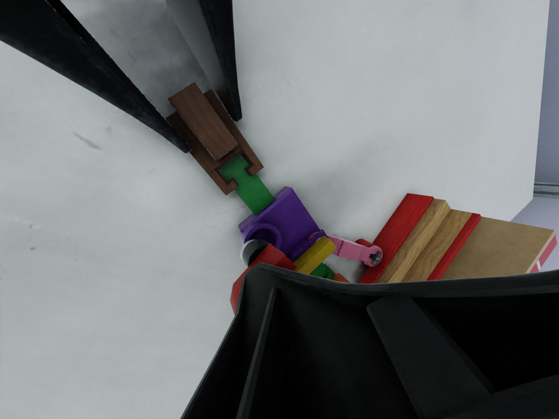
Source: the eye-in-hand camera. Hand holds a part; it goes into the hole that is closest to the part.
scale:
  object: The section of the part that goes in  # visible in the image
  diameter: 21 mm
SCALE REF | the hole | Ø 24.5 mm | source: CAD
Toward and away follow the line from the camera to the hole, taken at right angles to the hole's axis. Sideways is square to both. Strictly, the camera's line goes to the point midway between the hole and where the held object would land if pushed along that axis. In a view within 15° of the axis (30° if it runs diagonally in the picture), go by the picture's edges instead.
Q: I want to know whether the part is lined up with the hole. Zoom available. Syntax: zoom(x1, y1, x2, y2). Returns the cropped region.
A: zoom(210, 200, 310, 300)
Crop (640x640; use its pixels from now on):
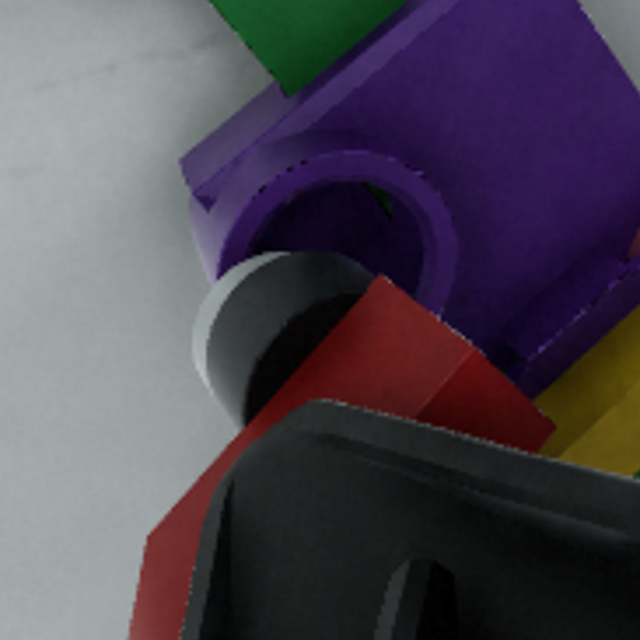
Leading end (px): (268, 325)
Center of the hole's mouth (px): (342, 270)
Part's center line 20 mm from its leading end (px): (320, 384)
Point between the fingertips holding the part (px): (421, 426)
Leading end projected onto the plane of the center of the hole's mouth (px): (262, 313)
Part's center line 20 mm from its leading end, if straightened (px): (303, 402)

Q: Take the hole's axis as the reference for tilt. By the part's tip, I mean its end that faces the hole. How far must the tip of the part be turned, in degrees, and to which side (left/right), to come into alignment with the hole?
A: 8 degrees, right

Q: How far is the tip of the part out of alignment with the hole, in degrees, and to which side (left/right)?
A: 8 degrees, left

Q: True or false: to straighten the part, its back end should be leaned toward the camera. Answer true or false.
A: false

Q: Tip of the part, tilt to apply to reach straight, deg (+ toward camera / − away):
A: 2°
